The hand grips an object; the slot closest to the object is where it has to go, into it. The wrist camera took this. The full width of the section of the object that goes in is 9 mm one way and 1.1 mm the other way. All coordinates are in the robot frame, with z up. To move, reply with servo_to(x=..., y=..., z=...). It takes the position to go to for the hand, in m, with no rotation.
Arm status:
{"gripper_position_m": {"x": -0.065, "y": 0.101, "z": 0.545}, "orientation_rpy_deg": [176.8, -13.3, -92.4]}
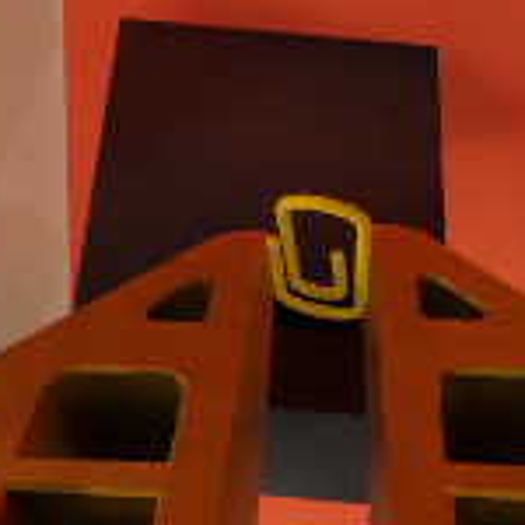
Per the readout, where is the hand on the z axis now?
0.545

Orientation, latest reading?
[176.8, -13.3, -92.4]
